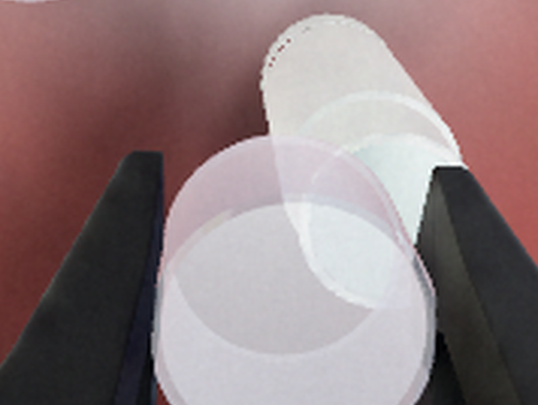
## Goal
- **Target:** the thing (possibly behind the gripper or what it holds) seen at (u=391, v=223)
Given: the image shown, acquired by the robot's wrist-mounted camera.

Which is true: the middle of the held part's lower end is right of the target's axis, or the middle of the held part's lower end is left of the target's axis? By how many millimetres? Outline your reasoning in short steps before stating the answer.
Leading end at [283, 251], target at [391, 223]
Gap along the axis ≈ 19.6 mm
Pushed straight on, it lands at [274, 198]
Its miss has a component of 103.9 px left
Scale that way ≈ 8.36 px/mm
Offset = 103.9 / 8.36 = 12.4 mm
So: left, 12.4 mm
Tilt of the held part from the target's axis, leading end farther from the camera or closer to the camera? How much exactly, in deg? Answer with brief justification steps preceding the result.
If it were straight, the held part would be seen about 19° from end-on
It's seen about 17° from end-on
Its back end leans 19 - 17 = 2° closer to the camera, so its leading end points farther from the camera
So: farther, 2°
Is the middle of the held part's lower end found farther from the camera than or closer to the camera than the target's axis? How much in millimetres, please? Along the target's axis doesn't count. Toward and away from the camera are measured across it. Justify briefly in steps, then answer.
Leading end at [283, 251], target at [391, 223]
Gap along the axis ≈ 19.6 mm
Pushed straight on, it lands at [274, 198]
Its miss has a component of 58.5 px closer to the camera
Scale that way ≈ 7.96 px/mm
Offset = 58.5 / 7.96 = 7.3 mm
So: closer, 7.3 mm
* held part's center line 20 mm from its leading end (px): [292, 317]
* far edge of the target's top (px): [415, 306]
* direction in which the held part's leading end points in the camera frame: [-0.06, -0.28, 0.96]
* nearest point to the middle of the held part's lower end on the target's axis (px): [416, 279]
